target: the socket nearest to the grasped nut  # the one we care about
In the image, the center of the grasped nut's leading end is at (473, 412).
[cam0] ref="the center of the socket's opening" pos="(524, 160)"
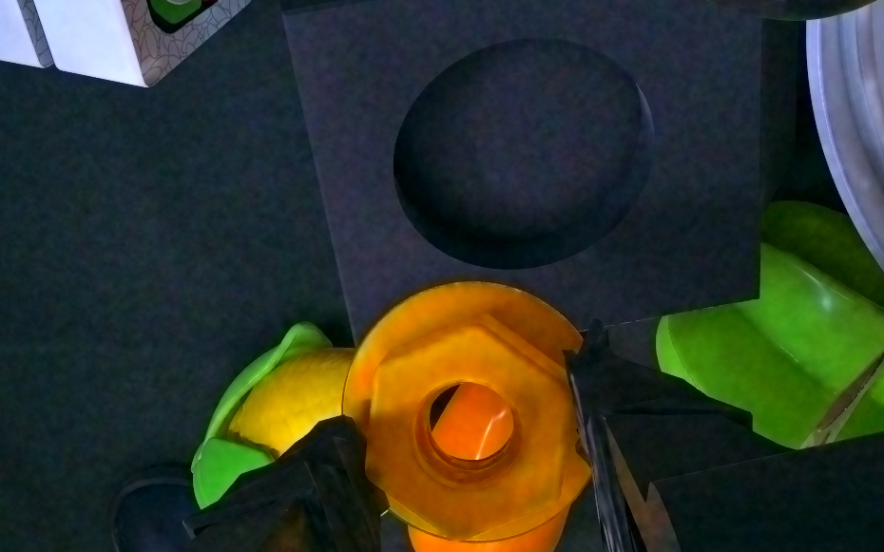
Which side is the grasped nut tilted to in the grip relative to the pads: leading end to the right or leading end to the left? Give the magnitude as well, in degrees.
0°

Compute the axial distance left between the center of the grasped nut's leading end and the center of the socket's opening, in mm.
27

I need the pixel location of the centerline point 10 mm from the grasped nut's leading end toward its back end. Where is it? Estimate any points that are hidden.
(468, 430)

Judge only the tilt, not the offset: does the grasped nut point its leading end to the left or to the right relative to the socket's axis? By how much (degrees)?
4° right

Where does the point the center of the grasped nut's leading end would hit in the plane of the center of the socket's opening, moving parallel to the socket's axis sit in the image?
(446, 291)

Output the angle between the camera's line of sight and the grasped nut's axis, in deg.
13

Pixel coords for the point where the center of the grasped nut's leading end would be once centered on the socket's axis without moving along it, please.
(564, 273)

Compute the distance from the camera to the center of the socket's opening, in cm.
18.3 cm

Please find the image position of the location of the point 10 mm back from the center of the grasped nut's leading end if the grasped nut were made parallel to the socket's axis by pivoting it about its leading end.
(485, 465)

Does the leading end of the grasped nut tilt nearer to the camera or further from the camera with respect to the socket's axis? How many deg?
31° further

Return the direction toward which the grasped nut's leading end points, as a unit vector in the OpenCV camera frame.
[0.11, -0.14, 0.98]

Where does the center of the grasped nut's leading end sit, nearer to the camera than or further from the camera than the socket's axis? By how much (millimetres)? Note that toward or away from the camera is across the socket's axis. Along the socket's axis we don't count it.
18 mm further

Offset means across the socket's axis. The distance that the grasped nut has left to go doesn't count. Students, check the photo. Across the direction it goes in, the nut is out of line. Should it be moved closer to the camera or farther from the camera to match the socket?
Closer
